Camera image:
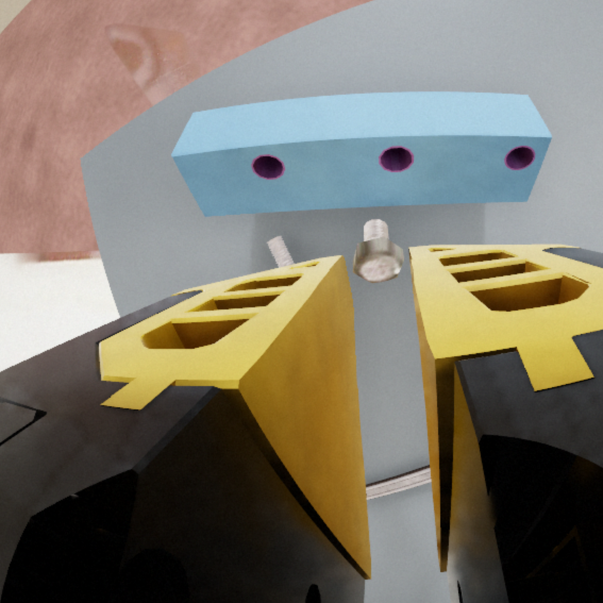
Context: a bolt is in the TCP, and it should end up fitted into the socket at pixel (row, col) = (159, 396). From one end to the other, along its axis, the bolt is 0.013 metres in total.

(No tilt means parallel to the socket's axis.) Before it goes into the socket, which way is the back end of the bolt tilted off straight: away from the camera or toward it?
The back end is tilted 10° toward the camera.
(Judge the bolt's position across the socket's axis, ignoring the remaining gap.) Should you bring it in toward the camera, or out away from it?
In toward the camera
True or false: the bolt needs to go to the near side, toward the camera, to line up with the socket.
True
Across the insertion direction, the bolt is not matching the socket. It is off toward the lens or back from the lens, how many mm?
Back from the lens, 17.7 mm.
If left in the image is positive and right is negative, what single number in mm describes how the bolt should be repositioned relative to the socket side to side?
-5.7 mm
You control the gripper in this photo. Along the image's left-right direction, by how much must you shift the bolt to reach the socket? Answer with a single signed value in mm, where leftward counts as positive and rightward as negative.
-5.7 mm
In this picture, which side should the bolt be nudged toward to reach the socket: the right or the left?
It should be nudged toward the right.
